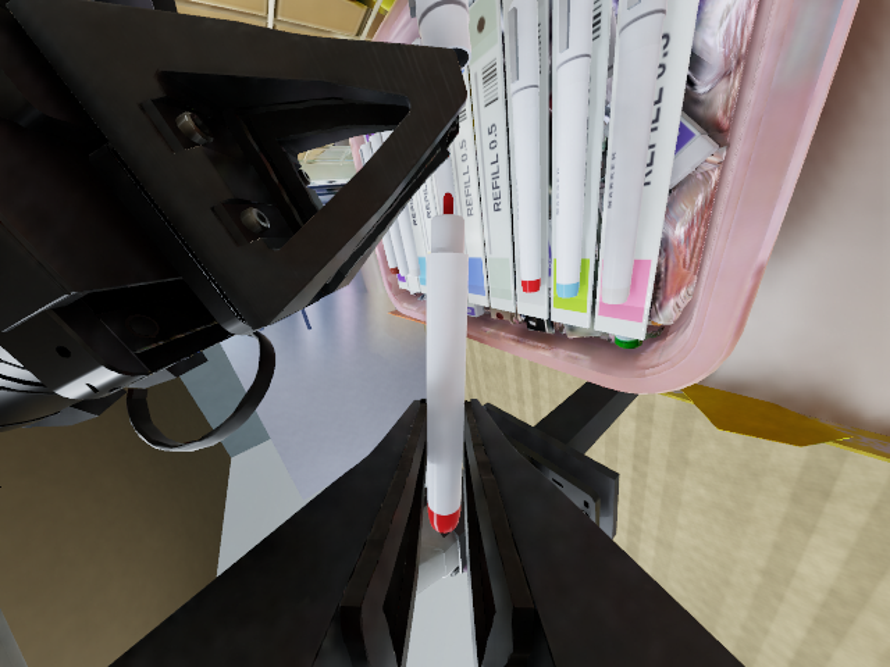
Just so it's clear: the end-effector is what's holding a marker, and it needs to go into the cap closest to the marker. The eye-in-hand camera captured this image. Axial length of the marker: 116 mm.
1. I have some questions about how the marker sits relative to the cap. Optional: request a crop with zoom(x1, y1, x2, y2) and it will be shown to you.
zoom(160, 0, 610, 450)
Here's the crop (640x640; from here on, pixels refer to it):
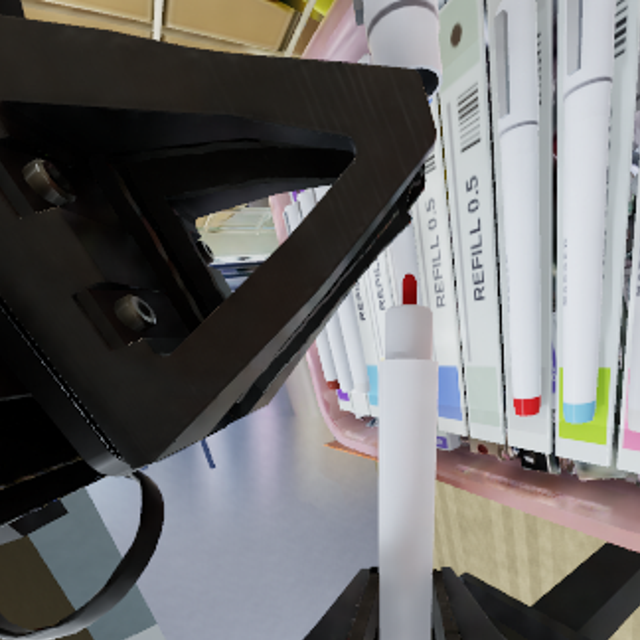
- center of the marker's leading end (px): (409, 273)
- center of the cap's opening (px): (410, 88)
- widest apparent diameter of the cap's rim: 59 px
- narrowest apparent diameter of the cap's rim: 35 px
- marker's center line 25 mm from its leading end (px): (408, 394)
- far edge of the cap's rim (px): (411, 105)
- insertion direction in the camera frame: [-0.17, -0.93, -0.33]
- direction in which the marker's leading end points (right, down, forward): [0.01, -0.98, -0.19]
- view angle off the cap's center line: 64°
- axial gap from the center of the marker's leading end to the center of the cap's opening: 33.7 mm
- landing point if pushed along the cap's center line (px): (378, 66)

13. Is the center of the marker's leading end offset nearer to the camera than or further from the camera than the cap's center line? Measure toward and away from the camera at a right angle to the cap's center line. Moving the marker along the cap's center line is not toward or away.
nearer

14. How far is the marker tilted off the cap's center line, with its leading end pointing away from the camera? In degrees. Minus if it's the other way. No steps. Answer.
9

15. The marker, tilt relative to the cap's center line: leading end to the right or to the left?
right
